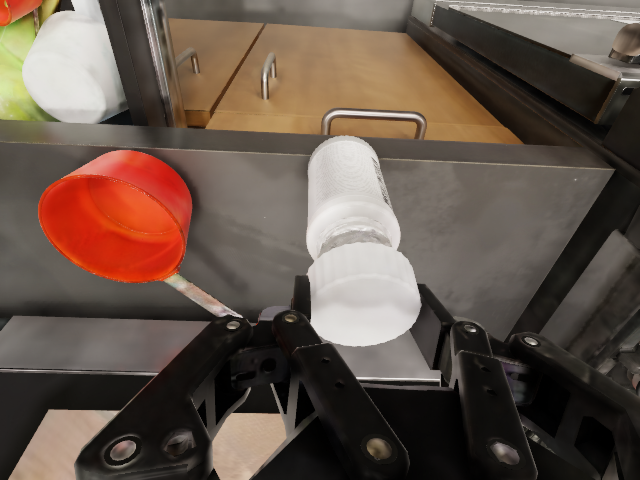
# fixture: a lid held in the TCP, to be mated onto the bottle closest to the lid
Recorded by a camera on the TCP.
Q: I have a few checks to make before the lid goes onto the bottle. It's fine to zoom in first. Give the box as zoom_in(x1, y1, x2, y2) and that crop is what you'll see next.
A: zoom_in(280, 170, 480, 370)
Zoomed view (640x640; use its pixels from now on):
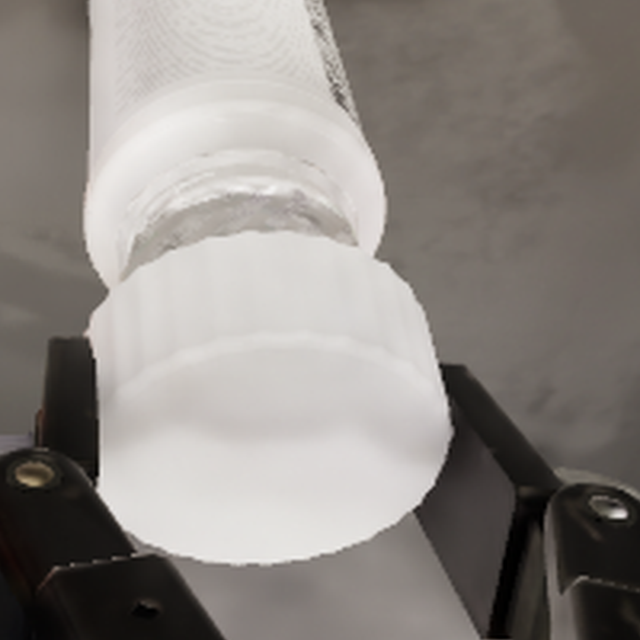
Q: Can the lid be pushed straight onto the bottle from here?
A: No. Shift the lid 5.1 mm away from the camera. Then guide it straight on.
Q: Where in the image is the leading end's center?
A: x=252, y=359
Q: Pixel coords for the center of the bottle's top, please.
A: x=242, y=283
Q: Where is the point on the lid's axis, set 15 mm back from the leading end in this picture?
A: x=263, y=440
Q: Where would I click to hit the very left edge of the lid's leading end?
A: x=81, y=381
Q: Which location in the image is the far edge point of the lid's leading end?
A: x=266, y=464
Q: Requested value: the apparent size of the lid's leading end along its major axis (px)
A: 349 px
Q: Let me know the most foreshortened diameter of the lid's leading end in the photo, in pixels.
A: 233 px
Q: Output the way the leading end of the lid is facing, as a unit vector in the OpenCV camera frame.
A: [-0.02, -0.66, 0.75]
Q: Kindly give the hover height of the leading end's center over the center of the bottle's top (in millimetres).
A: 22.0 mm
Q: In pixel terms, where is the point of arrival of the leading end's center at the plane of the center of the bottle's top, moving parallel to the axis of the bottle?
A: x=238, y=260
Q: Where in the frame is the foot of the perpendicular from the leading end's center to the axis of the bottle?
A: x=256, y=382
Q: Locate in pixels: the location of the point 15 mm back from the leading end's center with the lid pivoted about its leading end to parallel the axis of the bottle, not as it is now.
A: x=263, y=438
